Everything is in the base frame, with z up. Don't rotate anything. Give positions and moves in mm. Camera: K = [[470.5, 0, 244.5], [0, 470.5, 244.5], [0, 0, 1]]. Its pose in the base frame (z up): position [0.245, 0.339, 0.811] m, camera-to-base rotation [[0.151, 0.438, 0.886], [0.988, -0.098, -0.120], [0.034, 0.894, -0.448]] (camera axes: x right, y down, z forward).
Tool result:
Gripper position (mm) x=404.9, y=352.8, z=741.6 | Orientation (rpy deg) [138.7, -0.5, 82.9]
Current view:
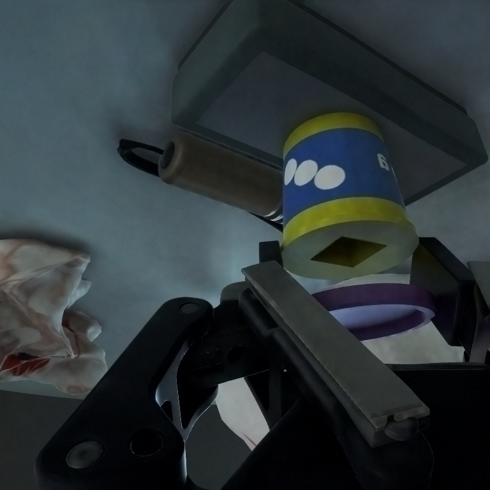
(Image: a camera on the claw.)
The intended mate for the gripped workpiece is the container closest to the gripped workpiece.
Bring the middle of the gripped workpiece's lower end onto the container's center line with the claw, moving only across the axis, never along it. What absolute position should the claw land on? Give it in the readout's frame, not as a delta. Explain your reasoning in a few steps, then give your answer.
Now at x=404.9, y=352.8, z=741.6
Move by x=-0.7, y=1.1, z=0.0
x: 404.9 - 0.7 = 404.2
y: 352.8 + 1.1 = 353.9
z: 741.6 + 0.0 = 741.6
Final answer: x=404.2, y=353.9, z=741.6
